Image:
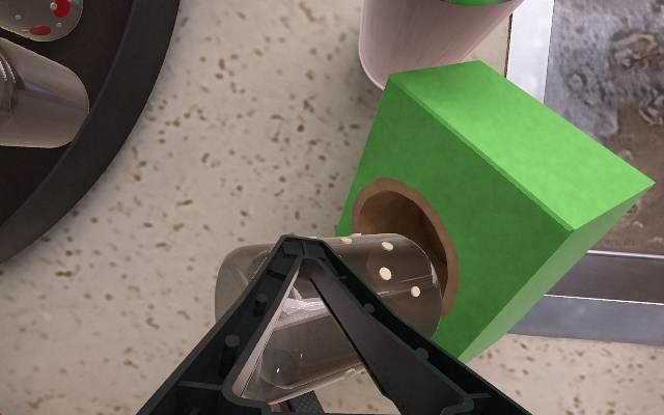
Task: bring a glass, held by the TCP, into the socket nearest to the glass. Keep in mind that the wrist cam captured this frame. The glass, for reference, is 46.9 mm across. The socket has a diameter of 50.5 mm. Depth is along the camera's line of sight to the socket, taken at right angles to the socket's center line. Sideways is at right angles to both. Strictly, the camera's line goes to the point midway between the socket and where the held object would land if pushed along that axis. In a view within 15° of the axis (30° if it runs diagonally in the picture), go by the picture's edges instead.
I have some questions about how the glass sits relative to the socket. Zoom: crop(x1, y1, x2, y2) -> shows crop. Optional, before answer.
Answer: crop(210, 65, 560, 415)
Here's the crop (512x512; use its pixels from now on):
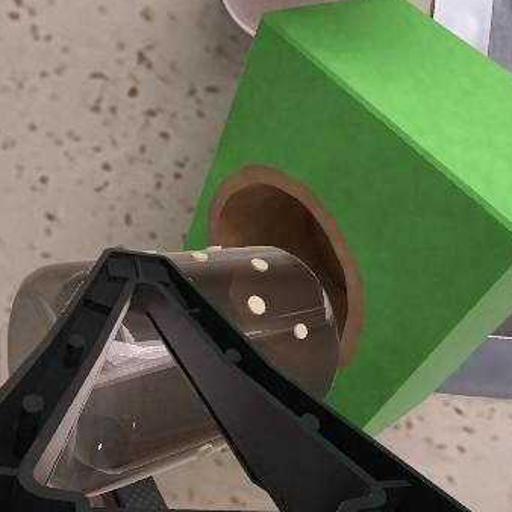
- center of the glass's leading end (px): x=277, y=330
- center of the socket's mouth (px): x=275, y=273
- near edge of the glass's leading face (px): x=334, y=308
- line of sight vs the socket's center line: 52 deg
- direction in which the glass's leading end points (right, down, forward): [0.83, -0.06, 0.55]
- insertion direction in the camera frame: [0.81, -0.27, 0.53]
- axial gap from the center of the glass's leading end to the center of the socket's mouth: 10.5 mm
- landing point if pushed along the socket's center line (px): x=306, y=315
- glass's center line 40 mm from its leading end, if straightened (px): x=145, y=398
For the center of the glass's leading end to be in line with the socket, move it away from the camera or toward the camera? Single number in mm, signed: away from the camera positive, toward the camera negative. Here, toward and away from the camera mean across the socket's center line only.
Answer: 3.9
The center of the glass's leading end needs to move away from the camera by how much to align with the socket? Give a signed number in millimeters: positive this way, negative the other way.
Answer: 3.9
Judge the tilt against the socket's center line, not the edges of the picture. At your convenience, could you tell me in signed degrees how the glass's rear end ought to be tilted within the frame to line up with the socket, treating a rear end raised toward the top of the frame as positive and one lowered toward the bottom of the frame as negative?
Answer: -11°
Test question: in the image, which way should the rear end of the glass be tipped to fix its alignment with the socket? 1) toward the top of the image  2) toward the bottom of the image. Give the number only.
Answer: 2
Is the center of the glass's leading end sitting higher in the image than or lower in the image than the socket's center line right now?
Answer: lower
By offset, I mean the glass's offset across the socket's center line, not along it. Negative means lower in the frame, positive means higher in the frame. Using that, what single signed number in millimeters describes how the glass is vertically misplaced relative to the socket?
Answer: -13.5 mm
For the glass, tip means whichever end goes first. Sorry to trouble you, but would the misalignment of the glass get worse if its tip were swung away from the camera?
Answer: Yes
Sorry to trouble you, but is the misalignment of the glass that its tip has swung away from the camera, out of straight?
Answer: Yes
